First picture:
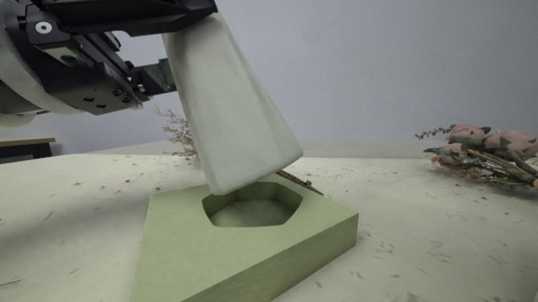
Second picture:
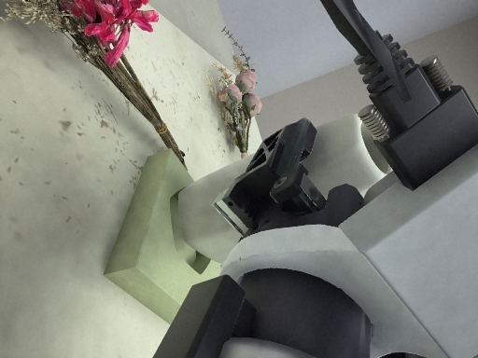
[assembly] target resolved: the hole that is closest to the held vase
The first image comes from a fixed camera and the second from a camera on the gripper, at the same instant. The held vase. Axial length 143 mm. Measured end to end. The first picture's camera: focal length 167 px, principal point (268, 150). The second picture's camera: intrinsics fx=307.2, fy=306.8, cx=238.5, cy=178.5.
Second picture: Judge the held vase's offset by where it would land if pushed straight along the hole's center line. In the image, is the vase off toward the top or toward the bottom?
Top
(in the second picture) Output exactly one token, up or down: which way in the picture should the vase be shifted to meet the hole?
down
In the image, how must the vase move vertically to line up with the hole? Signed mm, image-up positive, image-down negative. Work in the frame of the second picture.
-3.8 mm
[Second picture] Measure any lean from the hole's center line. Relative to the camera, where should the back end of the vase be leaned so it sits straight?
Away from the camera
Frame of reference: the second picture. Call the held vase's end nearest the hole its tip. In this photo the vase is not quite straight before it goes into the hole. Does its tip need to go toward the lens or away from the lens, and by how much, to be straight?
Toward the lens, 25.7°
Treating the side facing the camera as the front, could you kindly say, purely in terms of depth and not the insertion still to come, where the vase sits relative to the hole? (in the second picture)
Behind it
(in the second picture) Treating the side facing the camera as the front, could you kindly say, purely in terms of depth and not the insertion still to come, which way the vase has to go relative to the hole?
Toward the front
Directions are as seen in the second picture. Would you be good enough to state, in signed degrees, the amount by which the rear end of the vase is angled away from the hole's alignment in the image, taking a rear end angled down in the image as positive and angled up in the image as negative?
-5.1°
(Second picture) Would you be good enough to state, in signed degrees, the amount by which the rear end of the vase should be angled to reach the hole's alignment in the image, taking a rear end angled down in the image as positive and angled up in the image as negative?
+5.1°
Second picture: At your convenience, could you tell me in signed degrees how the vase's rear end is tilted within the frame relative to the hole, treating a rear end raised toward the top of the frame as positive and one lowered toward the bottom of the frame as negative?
+5.1°
